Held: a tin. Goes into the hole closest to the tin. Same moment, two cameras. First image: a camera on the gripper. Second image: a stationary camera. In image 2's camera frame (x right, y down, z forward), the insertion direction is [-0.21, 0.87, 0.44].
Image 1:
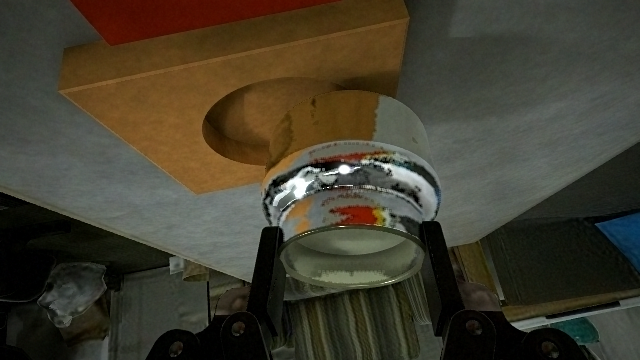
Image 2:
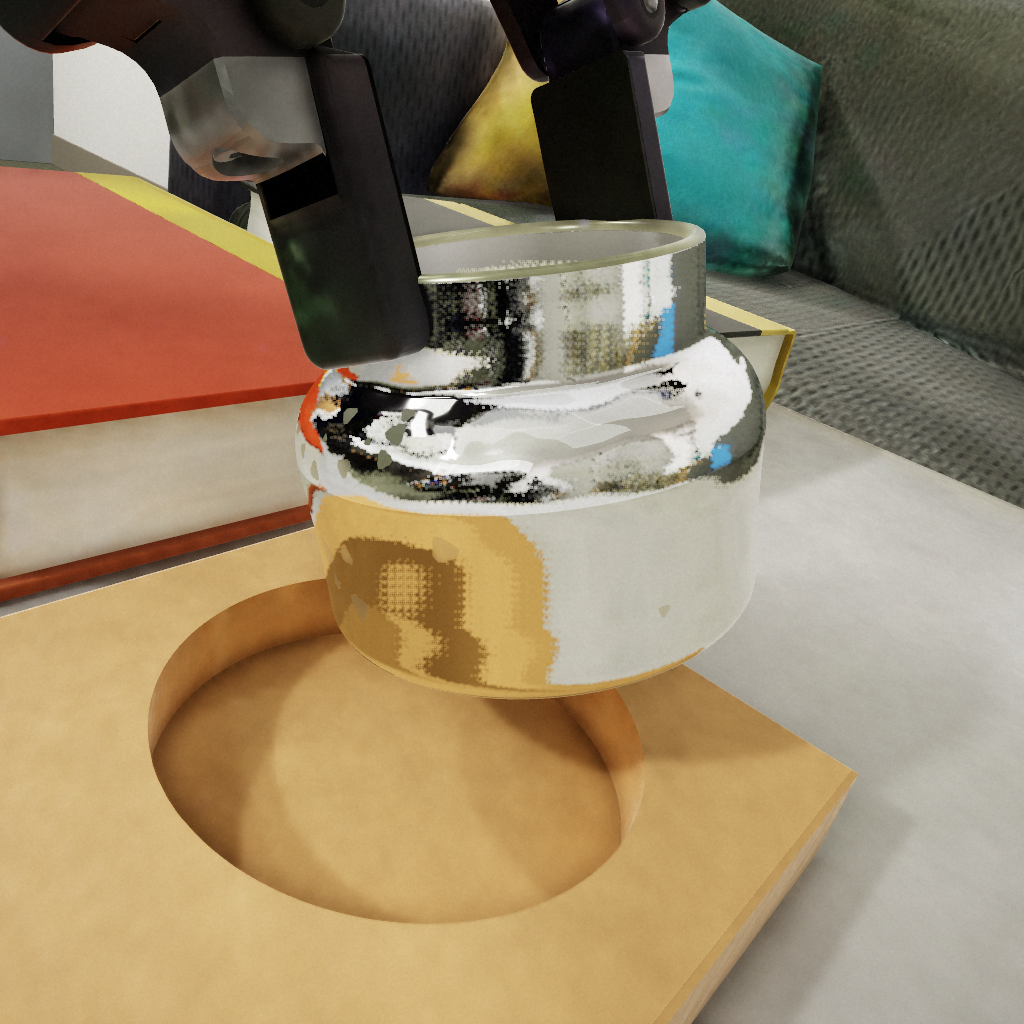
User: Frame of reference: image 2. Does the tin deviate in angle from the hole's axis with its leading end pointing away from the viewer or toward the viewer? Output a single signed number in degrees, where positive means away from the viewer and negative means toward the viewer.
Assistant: -1
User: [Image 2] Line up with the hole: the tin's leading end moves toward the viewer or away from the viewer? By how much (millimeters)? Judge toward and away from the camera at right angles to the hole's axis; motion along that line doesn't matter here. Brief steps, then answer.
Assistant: Image 2: leading end at (541, 583), hole at (409, 709)
Image 1: leading end at (347, 147), hole at (285, 130)
Let g be the gap along the axis, d the offset away from image 2's camera, and s the offset to the right in image 2
s ≈ 17.9 mm
In image 2 it looks 27.4 mm out along the axis: 0.77 g + 0.64 d - 0.05 s = 27.4
In image 1 it looks 13.1 mm out along the axis: 0.85 g - 0.34 d + 0.39 s = 13.1
Solving: g = 16.8 mm, d = 24.0 mm
Answer: Toward, 24.0 mm
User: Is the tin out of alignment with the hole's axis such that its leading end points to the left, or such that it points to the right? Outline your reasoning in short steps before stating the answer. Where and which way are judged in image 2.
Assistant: Leading end at (541, 583)
50 mm back along its center line: (519, 320)
If it were straight, that would be at (611, 330)
The difference has a component of 91.4 px to the left
At about 6.03 px/mm, that's 91.4 / 6.03 = 15.2 mm
Its tail end leans asin(15.2 / 50) = 18° that way, so its leading end points to the right
Answer: Right
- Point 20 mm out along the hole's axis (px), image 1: (290, 163)
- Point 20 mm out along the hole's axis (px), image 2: (429, 614)
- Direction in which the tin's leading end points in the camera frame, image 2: [0.09, 0.91, 0.40]
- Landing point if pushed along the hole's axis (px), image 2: (522, 654)
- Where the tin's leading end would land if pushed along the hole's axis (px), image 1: (341, 120)
